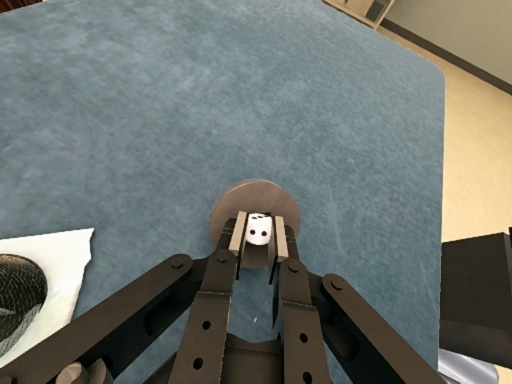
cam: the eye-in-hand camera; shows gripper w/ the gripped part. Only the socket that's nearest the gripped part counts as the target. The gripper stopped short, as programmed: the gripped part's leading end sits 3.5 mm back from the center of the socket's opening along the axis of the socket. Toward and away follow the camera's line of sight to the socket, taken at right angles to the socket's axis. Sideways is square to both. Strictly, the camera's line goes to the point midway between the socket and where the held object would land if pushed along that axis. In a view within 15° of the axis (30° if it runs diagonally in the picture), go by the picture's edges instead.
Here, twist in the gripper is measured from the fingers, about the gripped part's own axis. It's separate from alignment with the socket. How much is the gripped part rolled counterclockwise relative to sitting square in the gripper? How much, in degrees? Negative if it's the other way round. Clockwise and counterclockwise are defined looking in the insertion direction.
0
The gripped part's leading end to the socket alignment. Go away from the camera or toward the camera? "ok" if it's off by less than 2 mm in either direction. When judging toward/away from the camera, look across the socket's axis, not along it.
Away
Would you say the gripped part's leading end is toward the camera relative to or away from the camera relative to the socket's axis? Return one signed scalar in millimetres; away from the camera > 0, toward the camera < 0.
-3.4
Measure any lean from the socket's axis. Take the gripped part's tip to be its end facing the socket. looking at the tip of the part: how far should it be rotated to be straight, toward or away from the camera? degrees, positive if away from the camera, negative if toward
-10°
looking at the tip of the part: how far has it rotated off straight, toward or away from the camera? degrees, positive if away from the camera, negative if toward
+10°
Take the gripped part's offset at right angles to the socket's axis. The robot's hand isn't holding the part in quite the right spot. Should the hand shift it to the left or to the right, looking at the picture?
It should shift it to the left.
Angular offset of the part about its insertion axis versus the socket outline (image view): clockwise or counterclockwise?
clockwise
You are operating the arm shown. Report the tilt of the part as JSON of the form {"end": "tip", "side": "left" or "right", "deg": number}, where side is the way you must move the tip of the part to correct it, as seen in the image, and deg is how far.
{"end": "tip", "side": "left", "deg": 10}
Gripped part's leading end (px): (258, 224)
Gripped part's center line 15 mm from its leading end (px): (258, 232)
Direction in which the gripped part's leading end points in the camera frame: [0.04, -0.16, 0.99]
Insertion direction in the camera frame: [-0.20, -0.24, 0.95]
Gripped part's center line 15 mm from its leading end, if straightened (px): (263, 233)
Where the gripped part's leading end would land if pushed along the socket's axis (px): (257, 222)
